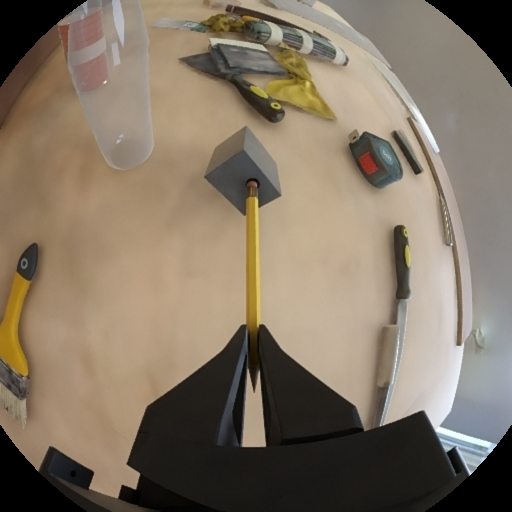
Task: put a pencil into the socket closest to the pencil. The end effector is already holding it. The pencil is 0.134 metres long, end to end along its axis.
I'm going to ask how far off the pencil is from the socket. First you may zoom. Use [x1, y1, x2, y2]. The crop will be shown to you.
[210, 140, 310, 240]
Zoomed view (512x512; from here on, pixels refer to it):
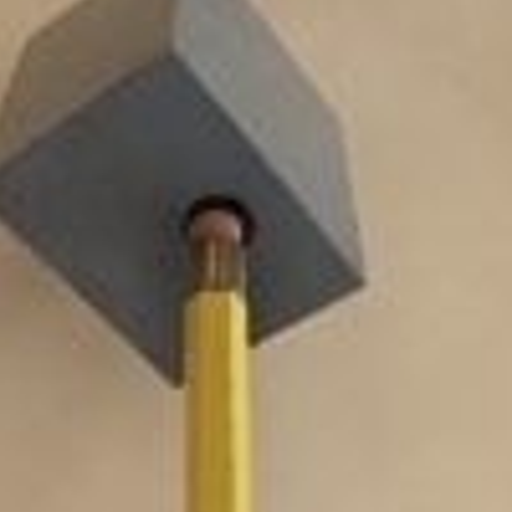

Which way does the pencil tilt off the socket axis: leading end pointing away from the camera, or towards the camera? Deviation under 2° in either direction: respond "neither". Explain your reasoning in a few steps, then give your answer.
Leading end at (215, 225)
30 mm back along its center line: (216, 409)
If it were straight, that would be at (213, 362)
The difference has a component of 54.3 px away from the camera
At about 6.08 px/mm, that's 54.3 / 6.08 = 8.9 mm
Its rear end leans asin(8.9 / 30) = 17° that way, so its leading end points towards the camera
Final answer: Towards

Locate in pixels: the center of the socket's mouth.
(218, 226)

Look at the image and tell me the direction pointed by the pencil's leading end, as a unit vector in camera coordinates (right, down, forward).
[-0.01, -0.94, 0.34]

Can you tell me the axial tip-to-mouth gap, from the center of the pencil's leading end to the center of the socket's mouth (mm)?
1.1

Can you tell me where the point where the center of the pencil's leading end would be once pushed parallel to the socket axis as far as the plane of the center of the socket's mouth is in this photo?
(215, 221)
